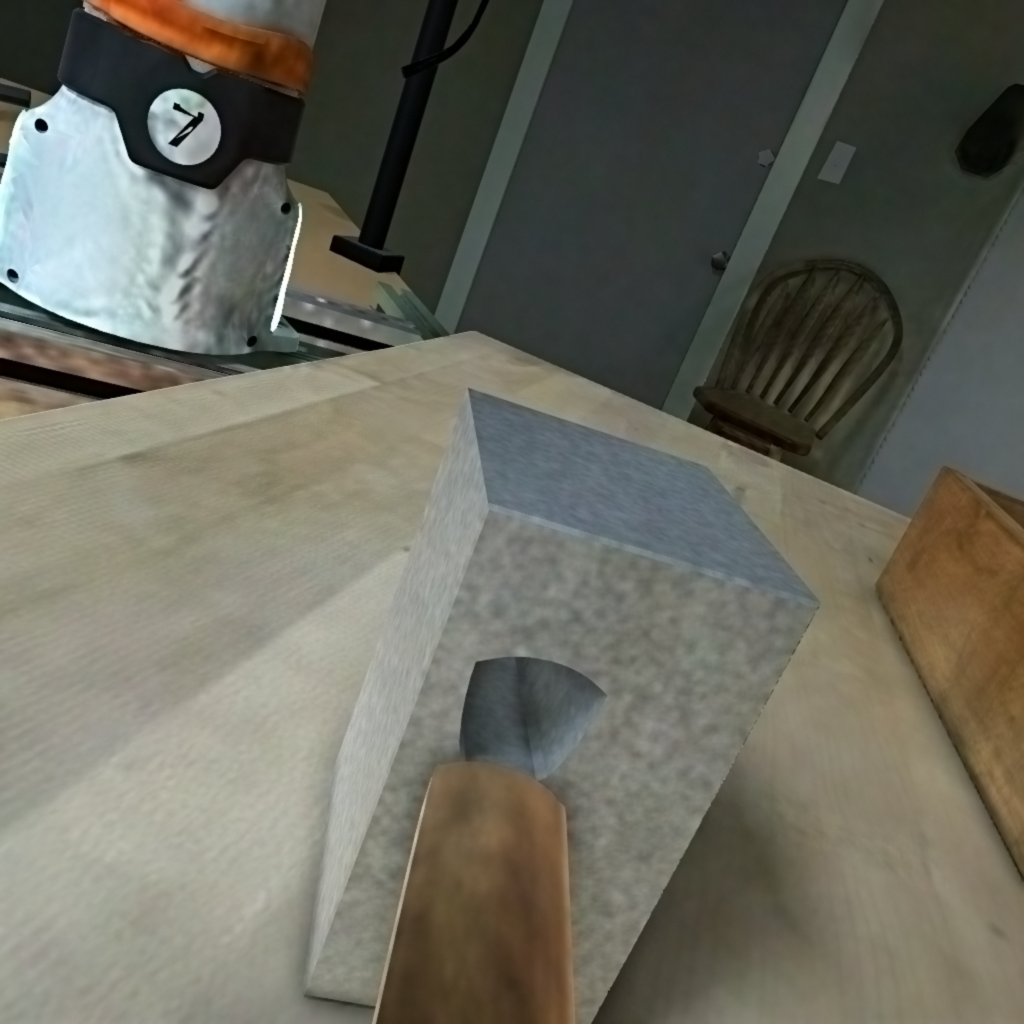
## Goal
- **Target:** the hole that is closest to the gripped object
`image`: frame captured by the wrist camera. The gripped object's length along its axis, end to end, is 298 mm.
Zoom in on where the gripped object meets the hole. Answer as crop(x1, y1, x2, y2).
crop(250, 530, 680, 960)
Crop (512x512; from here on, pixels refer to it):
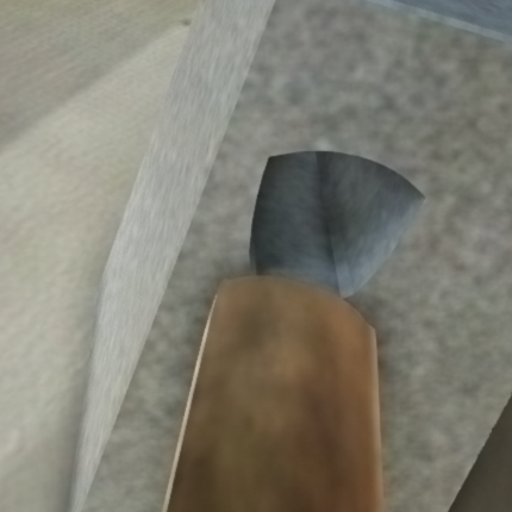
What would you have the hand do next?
Swing the gripped object's back end 8 degrees right and 2 degrees farther from the camera, pivoting on its leading end. Move the gripped object 5.4 mm right and 1.9 mm closer to the camera. Then slide it straight in.
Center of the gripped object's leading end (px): [278, 345]
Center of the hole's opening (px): [328, 224]
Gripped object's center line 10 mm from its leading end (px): [267, 444]
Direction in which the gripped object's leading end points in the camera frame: [0.05, -0.37, 0.93]
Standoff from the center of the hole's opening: 11.8 mm
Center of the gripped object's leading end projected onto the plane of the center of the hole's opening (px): [269, 250]
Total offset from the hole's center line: 5.7 mm
